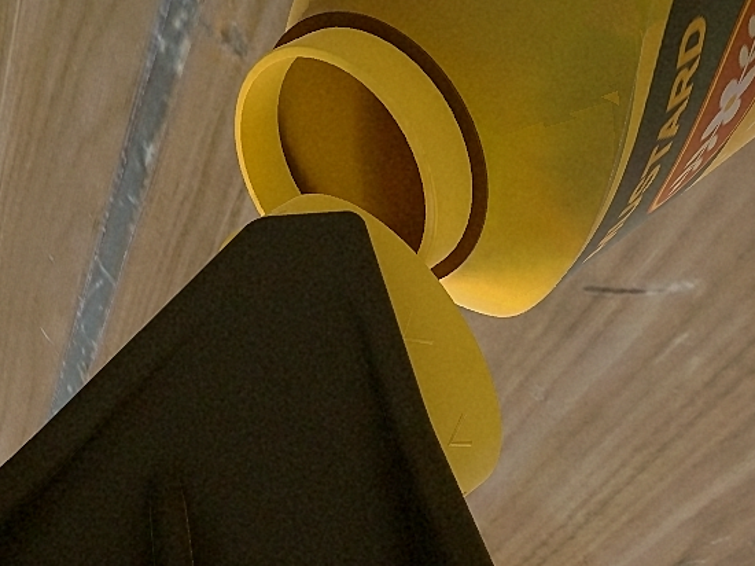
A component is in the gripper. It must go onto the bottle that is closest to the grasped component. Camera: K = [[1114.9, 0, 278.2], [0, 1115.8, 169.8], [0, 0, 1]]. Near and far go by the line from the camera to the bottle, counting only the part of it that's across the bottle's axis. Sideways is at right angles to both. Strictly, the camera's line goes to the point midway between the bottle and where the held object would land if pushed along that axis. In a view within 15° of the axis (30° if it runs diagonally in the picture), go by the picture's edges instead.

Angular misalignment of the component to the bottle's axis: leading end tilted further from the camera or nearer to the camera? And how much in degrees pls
Nearer, 10 degrees
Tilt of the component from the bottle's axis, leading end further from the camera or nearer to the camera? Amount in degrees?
Nearer, 10 degrees
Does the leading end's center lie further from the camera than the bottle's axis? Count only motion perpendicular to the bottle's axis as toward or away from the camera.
No
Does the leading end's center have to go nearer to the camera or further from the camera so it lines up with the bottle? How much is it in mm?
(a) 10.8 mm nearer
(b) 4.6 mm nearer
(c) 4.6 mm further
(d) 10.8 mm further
c
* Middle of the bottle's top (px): [326, 174]
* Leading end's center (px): [376, 342]
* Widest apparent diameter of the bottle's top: 273 px
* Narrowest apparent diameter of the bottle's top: 176 px
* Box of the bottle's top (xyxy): [232, 44, 435, 297]
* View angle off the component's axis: 63 degrees
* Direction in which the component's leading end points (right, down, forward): [0.77, -0.43, 0.46]
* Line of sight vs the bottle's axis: 50 degrees
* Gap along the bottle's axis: 11.8 mm
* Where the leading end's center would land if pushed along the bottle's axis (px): [435, 298]
